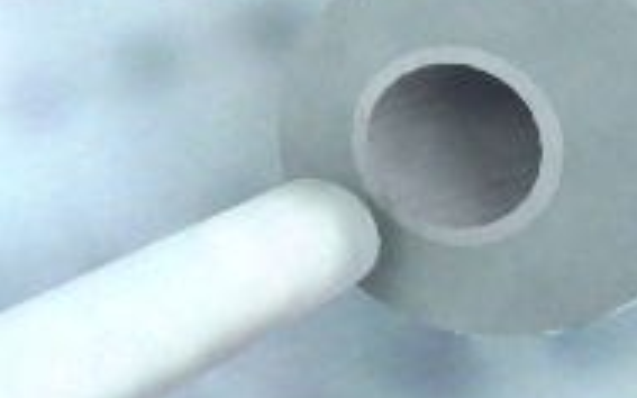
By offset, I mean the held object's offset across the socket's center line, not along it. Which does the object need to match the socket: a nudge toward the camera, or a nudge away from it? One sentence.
It needs a nudge toward the camera.
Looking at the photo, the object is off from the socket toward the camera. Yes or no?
No
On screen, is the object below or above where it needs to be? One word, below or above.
below
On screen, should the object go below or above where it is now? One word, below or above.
above
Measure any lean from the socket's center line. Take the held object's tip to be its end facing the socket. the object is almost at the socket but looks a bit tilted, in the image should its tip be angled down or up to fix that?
its tip should be angled down.
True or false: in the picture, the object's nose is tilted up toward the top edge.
True
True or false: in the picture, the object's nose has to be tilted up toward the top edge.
False
